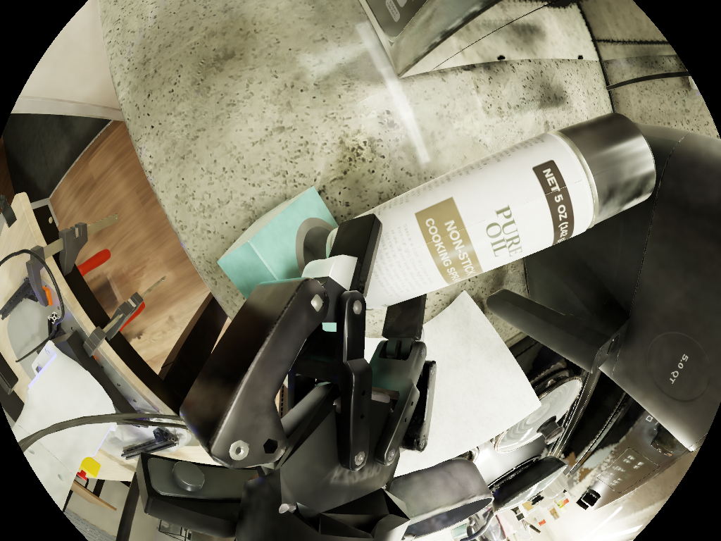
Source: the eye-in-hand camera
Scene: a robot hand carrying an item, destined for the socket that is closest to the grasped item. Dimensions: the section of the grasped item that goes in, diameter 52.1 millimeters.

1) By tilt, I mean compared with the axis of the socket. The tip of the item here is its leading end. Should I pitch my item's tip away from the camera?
No.
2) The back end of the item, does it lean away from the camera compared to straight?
No
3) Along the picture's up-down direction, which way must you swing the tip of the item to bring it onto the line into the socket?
Upward
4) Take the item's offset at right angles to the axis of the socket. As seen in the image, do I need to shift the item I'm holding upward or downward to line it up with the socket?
upward
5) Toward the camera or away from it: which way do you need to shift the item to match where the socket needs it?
Away
